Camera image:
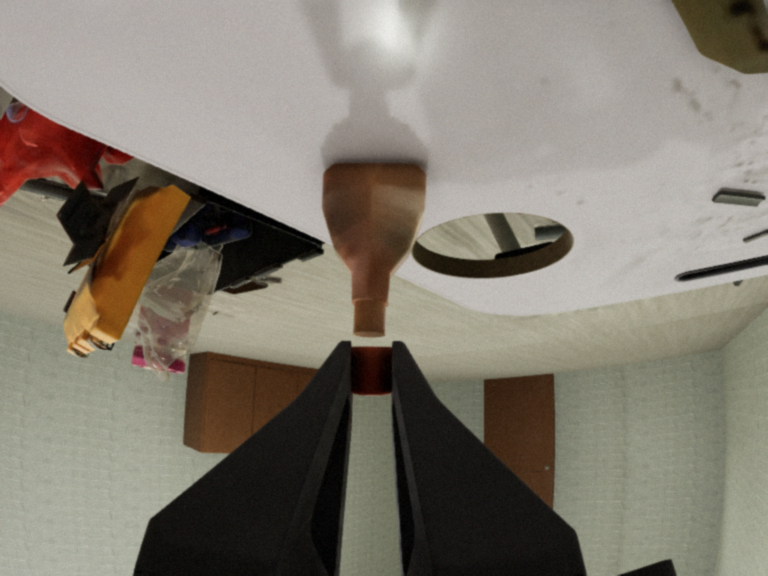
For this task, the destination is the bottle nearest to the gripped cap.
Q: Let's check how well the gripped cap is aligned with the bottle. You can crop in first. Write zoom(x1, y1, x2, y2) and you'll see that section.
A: zoom(320, 300, 430, 410)
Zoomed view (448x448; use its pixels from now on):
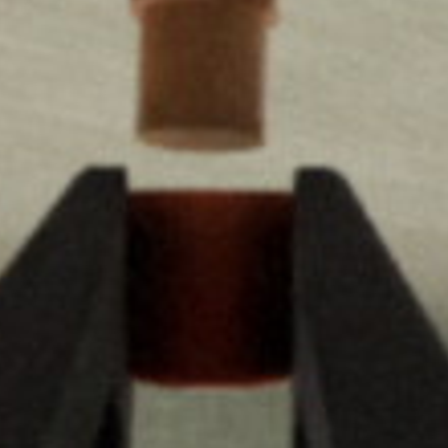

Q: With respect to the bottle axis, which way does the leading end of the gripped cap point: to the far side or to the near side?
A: near side

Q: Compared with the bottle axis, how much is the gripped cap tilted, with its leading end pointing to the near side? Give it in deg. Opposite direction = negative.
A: +8

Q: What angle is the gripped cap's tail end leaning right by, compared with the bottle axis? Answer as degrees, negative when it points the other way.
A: +2

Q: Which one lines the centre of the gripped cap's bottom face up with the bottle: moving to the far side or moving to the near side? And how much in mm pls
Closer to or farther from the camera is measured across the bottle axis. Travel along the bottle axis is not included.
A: far side, 2 mm

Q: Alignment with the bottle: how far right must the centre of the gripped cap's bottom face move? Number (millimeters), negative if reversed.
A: -1

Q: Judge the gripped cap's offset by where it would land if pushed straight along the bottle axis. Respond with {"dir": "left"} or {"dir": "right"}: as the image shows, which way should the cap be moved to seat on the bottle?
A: {"dir": "left"}
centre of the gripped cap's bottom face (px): (211, 190)
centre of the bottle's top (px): (200, 141)
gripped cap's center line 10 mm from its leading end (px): (210, 333)
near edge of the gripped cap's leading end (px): (212, 188)
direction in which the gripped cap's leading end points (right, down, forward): [0.00, -0.99, 0.16]
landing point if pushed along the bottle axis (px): (212, 135)
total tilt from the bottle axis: 8 degrees
